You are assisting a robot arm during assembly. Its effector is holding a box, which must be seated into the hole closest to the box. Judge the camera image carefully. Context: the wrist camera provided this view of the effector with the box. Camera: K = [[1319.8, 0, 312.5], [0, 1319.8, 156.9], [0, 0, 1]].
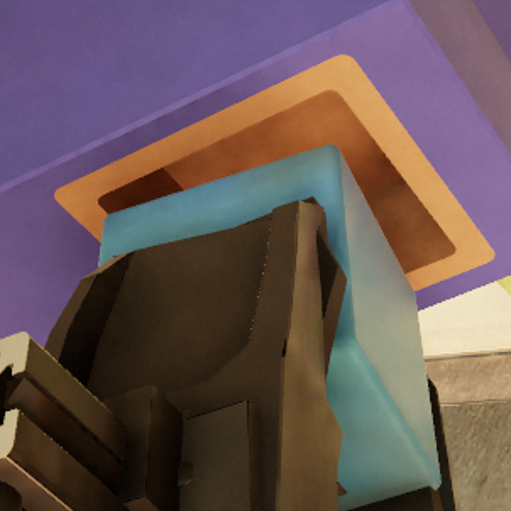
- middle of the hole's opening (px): (281, 226)
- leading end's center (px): (264, 254)
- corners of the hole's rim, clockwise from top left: (92, 198), (334, 86), (459, 252), (237, 341)
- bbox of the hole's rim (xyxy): [92, 86, 459, 341]
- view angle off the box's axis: 48.1 degrees
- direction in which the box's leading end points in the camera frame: [-0.04, -0.69, 0.72]
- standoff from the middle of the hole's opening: 4.8 mm
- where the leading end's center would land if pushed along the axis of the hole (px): (263, 226)
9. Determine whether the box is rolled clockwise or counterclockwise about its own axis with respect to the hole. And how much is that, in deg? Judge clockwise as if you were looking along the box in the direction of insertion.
clockwise, 8.4 degrees
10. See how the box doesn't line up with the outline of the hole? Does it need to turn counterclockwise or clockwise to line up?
counterclockwise
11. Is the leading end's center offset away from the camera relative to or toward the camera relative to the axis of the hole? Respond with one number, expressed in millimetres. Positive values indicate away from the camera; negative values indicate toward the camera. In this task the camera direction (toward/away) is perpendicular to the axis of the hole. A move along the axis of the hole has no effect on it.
-0.1
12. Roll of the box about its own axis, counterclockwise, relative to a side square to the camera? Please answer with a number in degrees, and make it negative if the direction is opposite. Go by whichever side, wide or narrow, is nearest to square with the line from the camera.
21.9
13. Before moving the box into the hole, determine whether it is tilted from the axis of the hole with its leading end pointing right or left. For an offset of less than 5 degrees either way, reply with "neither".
neither
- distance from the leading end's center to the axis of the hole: 2.2 mm
